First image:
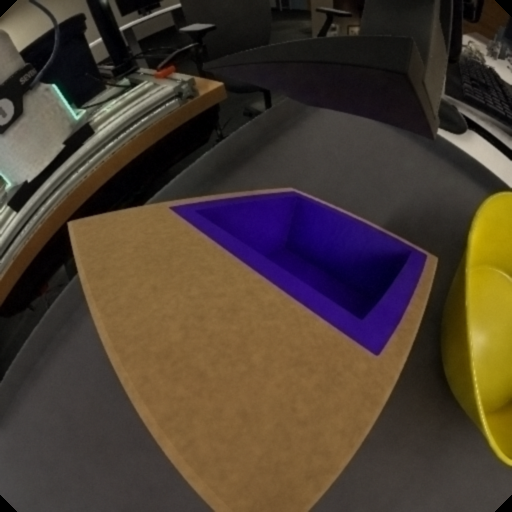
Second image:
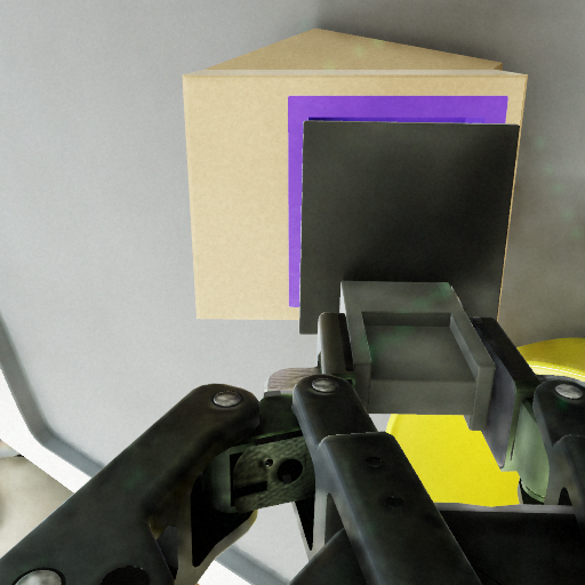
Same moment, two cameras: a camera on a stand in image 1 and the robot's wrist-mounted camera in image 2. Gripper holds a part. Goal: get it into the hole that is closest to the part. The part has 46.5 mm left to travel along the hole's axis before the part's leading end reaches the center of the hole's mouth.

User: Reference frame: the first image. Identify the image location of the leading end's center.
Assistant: (332, 95)
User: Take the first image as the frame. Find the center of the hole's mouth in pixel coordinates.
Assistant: (317, 231)
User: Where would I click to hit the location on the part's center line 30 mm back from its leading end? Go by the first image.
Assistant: (349, 20)
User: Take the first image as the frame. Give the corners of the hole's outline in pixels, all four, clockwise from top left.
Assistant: (193, 210), (296, 196), (412, 251), (363, 321)
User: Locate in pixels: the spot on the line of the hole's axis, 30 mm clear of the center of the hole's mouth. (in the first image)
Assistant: (339, 148)
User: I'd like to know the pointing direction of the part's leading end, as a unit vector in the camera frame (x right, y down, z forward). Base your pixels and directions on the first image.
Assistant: [-0.20, 0.84, 0.50]
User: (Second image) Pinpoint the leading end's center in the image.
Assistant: (401, 229)
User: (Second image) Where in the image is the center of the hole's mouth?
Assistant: (391, 208)
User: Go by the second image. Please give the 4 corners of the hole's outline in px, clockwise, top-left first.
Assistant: (307, 117), (486, 117), (468, 292), (306, 291)
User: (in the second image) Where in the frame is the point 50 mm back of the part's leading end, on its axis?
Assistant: (434, 298)
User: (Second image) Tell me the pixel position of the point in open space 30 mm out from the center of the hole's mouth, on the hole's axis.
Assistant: (401, 231)
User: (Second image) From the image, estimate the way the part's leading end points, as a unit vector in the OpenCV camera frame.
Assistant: [0.01, -0.39, 0.92]
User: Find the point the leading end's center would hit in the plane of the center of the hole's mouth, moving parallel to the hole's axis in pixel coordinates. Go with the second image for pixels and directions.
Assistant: (385, 194)
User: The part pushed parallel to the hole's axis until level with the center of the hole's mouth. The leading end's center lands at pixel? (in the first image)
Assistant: (301, 226)
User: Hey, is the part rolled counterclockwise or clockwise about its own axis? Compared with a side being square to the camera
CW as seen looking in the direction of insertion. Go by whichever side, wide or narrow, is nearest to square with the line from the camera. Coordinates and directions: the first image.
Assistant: clockwise
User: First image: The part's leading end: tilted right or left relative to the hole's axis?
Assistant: left
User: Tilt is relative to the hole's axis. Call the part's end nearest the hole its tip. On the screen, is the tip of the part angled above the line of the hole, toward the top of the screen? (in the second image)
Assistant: Yes
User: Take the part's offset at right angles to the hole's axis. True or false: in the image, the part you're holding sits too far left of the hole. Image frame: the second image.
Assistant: True
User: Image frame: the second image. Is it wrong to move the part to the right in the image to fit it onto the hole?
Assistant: No
